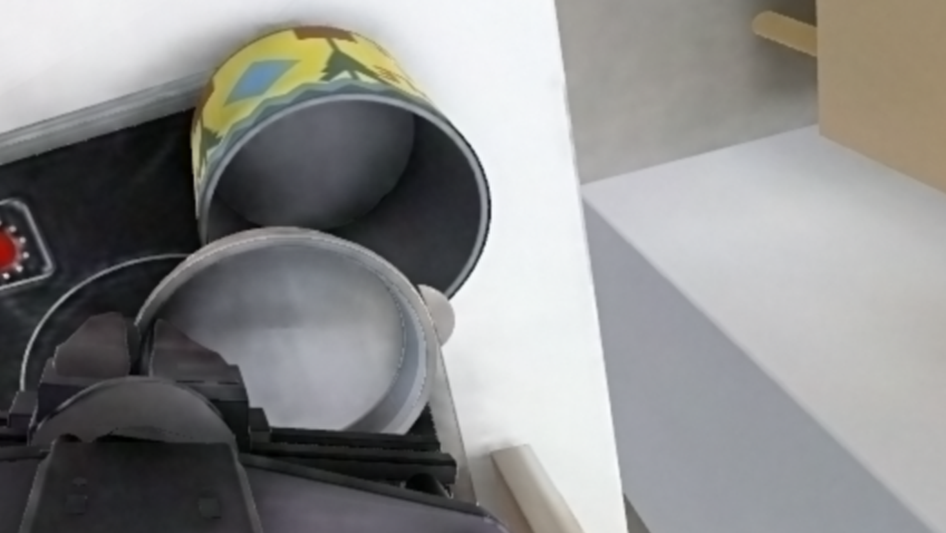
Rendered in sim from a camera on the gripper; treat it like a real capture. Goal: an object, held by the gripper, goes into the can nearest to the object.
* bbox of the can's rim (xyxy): [208, 102, 480, 336]
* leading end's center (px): (274, 341)
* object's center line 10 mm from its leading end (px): (281, 371)
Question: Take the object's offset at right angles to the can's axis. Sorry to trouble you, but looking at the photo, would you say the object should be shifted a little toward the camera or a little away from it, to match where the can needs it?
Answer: toward
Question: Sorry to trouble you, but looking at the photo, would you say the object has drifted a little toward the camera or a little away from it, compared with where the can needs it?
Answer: away
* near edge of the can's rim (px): (310, 106)
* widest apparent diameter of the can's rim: 277 px
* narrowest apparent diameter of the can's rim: 233 px
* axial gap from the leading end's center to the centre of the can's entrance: 8.6 mm
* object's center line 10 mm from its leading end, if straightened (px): (280, 371)
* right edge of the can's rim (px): (480, 191)
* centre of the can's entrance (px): (342, 227)
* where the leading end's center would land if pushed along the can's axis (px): (269, 318)
